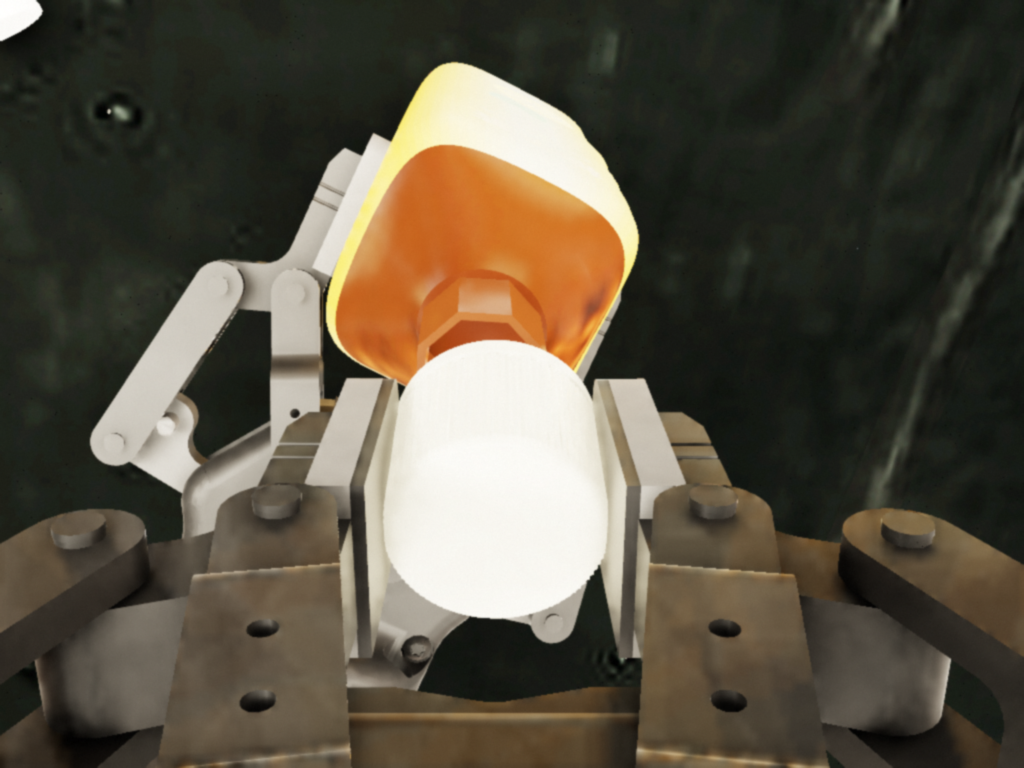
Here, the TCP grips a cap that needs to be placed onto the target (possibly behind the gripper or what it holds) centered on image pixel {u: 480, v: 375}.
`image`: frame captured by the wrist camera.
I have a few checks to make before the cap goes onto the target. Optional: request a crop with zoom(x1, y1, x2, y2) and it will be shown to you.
zoom(300, 180, 720, 600)
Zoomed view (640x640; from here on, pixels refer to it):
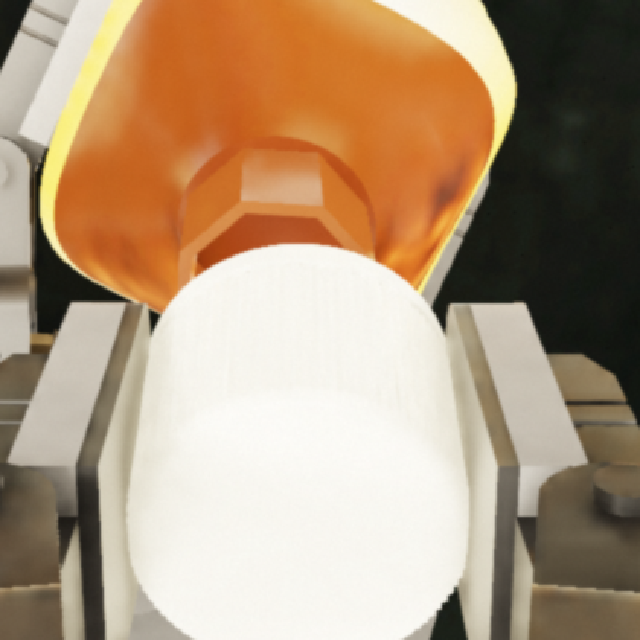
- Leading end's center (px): (298, 378)
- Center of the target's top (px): (274, 297)
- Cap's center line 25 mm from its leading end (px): (299, 540)
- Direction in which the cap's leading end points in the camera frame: [-0.02, -0.50, 0.87]
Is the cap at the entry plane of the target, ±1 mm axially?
No
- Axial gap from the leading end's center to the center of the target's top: 28.3 mm
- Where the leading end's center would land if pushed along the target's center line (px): (295, 277)
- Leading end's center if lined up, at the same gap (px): (274, 400)
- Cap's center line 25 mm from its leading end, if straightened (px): (301, 498)
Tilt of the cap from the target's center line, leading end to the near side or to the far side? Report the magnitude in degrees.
Near side, 9°
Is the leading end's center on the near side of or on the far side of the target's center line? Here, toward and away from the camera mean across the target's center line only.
Near side
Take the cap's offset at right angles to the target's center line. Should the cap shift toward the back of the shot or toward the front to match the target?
Toward the back
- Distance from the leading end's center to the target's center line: 3.3 mm
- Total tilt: 9°
